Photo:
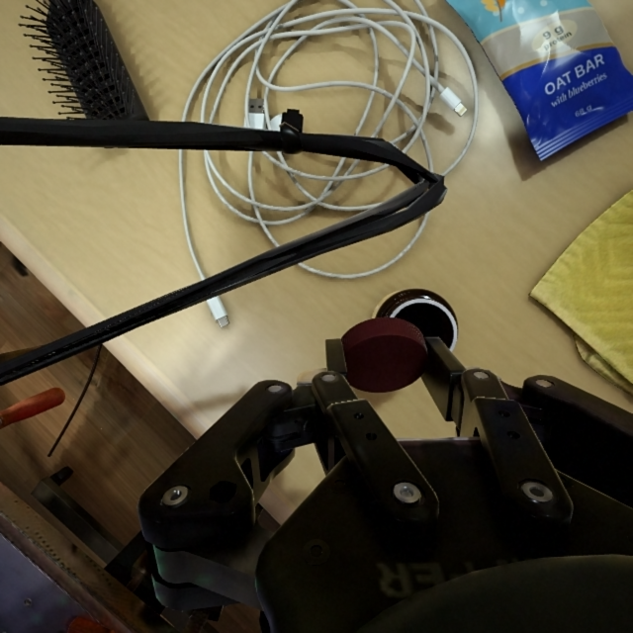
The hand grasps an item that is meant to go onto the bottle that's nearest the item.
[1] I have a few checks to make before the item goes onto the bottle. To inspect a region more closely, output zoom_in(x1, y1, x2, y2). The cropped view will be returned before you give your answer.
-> zoom_in(240, 270, 460, 490)
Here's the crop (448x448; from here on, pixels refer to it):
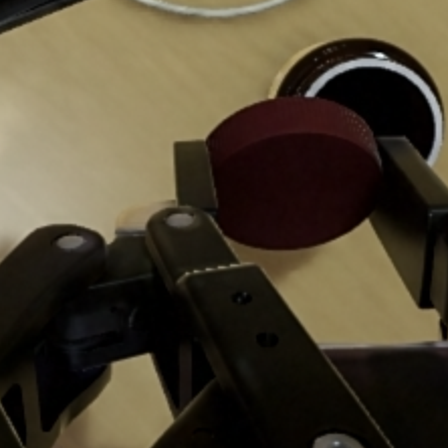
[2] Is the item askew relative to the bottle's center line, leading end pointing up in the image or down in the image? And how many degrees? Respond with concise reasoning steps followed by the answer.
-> Leading end at (285, 161)
10 mm back along its center line: (292, 194)
If it were straight, that would be at (287, 168)
The difference has a component of 27.6 px down in the image
At about 4.49 px/mm, that's 27.6 / 4.49 = 6.1 mm
Its back end leans asin(6.1 / 10) = 38° that way, so its leading end points up in the image
Final answer: 38° up
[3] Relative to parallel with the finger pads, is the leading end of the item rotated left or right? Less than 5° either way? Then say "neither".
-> neither
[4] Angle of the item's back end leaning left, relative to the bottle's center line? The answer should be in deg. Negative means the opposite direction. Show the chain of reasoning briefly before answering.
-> Leading end at (285, 161)
10 mm back along its center line: (292, 194)
If it were straight, that would be at (287, 168)
The difference has a component of 5.5 px right
At about 4.6 px/mm, that's 5.5 / 4.6 = 1.2 mm
Its back end leans asin(1.2 / 10) = 7° that way, so its leading end points left
Final answer: -7
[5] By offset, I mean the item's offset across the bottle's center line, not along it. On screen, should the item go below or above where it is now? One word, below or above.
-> above
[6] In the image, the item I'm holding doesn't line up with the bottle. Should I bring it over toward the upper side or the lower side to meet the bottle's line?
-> upper
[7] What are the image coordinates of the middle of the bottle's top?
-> (368, 130)
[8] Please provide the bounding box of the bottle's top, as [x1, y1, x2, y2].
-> [296, 58, 443, 200]
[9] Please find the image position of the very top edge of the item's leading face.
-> (297, 95)
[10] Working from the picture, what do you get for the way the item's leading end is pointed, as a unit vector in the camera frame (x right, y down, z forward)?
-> [-0.01, -0.66, 0.75]
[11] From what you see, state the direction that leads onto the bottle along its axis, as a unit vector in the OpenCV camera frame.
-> [0.14, -0.05, 0.99]
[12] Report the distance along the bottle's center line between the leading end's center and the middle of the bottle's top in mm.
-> Can't tell exactly from nearly end-on: about 0 to 17 mm. A side view would settle it.
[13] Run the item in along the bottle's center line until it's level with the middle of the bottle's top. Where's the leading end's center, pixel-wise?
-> (283, 154)
